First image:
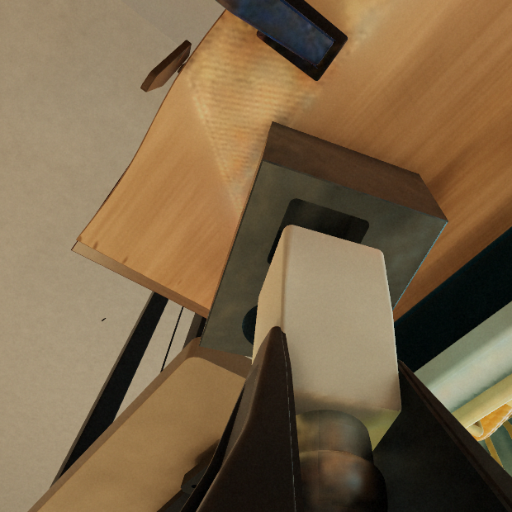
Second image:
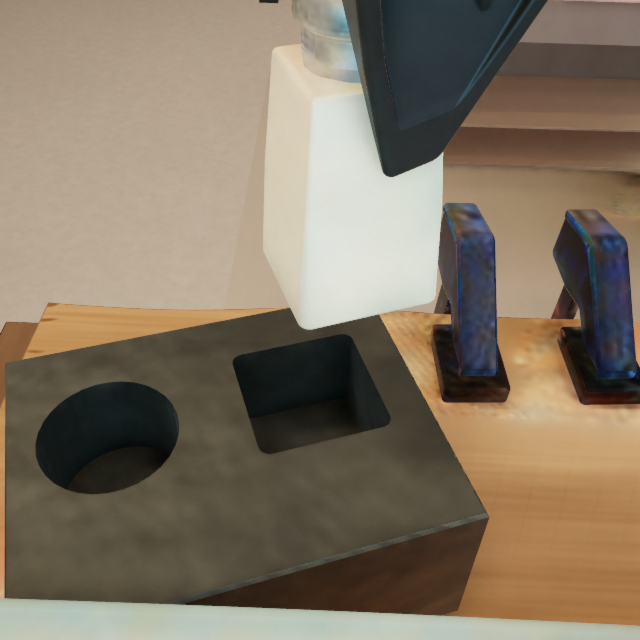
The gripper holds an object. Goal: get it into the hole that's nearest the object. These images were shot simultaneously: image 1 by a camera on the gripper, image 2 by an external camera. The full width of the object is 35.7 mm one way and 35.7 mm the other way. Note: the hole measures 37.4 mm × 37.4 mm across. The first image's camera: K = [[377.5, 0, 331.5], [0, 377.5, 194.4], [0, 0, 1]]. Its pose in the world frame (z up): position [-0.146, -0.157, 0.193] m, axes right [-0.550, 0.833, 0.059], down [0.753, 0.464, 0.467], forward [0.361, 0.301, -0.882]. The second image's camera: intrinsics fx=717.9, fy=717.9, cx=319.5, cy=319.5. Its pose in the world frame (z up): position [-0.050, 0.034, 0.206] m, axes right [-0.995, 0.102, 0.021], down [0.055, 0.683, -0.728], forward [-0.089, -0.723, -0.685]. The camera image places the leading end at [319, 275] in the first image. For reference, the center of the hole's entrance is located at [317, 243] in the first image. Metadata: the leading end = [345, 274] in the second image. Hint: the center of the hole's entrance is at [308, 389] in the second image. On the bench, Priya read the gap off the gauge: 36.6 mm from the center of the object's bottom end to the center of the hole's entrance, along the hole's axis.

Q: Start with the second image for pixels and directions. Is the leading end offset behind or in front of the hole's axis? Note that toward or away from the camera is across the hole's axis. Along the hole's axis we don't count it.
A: behind
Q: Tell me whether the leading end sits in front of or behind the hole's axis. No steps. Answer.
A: behind
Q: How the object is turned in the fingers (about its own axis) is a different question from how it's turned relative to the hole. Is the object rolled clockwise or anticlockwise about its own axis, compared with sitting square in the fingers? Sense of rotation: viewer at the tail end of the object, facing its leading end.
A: anticlockwise
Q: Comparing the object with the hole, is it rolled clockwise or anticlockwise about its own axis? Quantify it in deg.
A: anticlockwise, 2°
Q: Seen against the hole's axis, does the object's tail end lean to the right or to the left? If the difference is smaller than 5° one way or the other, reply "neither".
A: neither
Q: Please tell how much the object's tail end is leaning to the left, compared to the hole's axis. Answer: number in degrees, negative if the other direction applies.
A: +1
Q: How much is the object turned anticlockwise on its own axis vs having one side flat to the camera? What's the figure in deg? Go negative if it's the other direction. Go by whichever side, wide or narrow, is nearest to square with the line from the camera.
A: +22
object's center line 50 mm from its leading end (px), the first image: [320, 413]
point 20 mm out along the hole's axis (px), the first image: [318, 271]
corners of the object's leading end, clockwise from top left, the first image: [285, 221], [385, 250], [347, 322], [257, 300]
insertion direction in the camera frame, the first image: [-0.06, -0.47, 0.88]
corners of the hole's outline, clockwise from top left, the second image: [230, 356], [349, 332], [394, 424], [260, 456]
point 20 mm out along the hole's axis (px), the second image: [309, 339]
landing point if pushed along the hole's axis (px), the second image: [340, 370]
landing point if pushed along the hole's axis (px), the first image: [317, 221]
